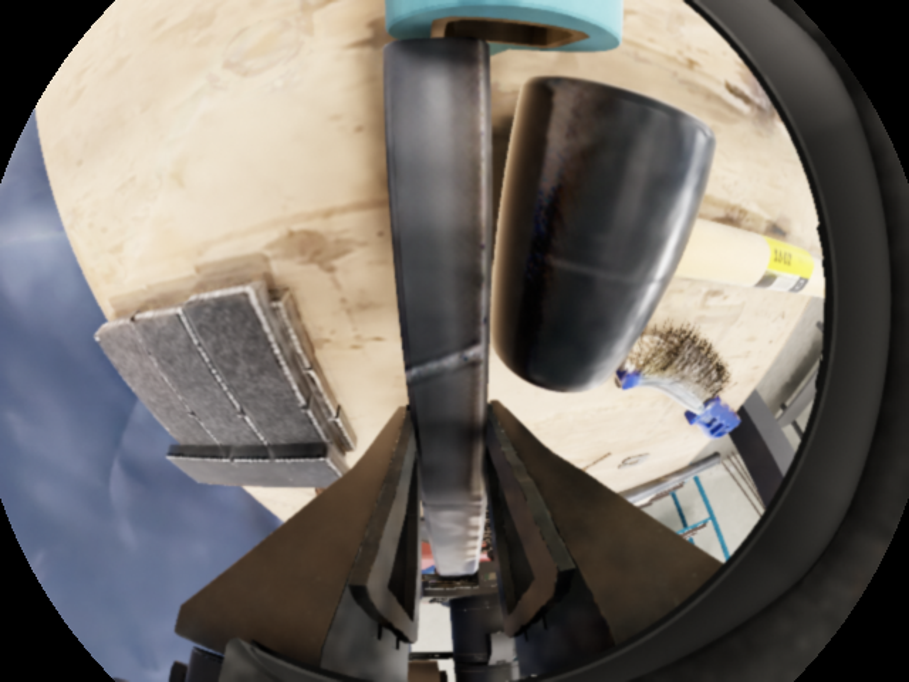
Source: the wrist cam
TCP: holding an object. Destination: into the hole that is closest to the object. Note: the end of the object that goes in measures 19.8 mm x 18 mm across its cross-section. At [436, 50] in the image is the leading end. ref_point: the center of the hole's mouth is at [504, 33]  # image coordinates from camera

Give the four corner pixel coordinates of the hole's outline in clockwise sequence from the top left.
[448, 19], [581, 34], [542, 46], [441, 39]

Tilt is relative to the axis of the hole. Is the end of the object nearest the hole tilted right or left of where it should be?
left

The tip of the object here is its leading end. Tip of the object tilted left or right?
Left

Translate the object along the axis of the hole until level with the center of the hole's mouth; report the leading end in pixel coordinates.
[435, 34]

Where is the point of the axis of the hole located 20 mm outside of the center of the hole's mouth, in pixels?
[501, 124]

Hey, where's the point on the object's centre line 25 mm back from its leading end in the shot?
[439, 163]

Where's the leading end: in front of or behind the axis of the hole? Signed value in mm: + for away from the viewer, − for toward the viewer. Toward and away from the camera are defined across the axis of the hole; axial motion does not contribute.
+1.6

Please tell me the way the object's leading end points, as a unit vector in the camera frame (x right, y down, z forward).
[-0.02, -0.86, -0.50]

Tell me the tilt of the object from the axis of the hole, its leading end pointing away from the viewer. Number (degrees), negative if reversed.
+11

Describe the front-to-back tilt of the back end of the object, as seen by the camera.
Leaning toward the camera

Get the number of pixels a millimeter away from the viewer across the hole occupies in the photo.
1.0

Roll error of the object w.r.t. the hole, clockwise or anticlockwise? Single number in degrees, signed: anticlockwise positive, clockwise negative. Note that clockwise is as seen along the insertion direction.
+1

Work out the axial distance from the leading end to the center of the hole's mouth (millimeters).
3.7

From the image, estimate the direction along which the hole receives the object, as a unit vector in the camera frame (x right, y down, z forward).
[0.00, -0.75, -0.66]
